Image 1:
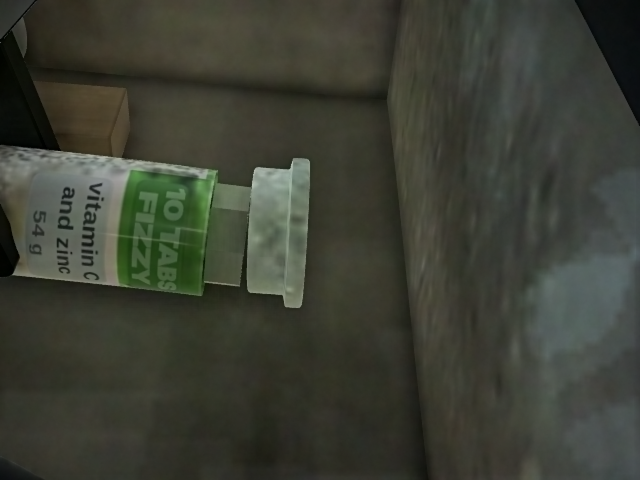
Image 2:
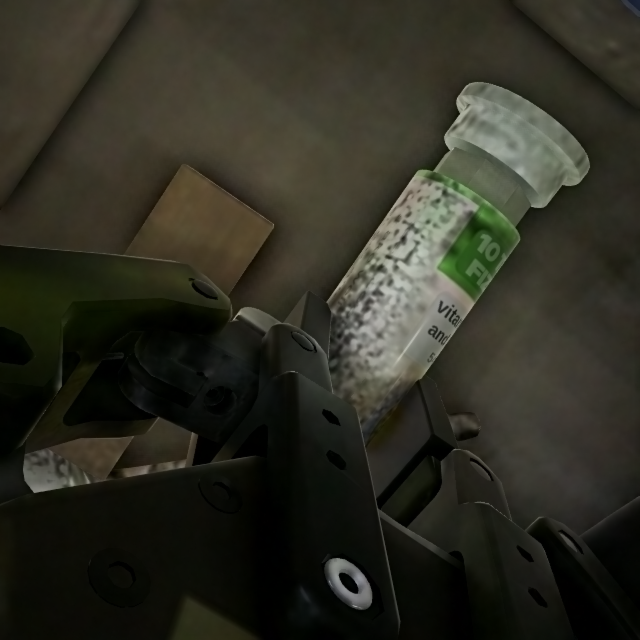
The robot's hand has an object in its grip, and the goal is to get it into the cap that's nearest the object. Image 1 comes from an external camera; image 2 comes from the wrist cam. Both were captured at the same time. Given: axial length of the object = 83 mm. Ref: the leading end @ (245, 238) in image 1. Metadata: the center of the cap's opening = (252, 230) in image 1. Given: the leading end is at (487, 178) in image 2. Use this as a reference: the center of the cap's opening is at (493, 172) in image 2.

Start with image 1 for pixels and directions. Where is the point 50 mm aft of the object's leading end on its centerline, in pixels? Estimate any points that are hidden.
(23, 211)
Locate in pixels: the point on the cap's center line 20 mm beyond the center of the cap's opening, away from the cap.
(164, 225)
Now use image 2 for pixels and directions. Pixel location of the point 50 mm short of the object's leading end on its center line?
(364, 350)
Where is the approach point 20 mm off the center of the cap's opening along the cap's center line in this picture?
(441, 242)
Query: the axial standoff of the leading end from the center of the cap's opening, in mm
1.5 mm
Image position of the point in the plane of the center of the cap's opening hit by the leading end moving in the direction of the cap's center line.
(491, 173)
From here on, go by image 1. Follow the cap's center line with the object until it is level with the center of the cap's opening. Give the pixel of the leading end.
(252, 238)
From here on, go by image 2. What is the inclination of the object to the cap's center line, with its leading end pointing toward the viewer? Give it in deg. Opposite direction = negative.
-5
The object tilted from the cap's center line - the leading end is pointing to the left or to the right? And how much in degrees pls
Left, 1°
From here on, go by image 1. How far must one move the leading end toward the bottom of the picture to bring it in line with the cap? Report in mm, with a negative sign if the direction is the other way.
-1.9
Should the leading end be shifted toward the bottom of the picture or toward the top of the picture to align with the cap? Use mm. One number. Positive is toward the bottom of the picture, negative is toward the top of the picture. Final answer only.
-1.9
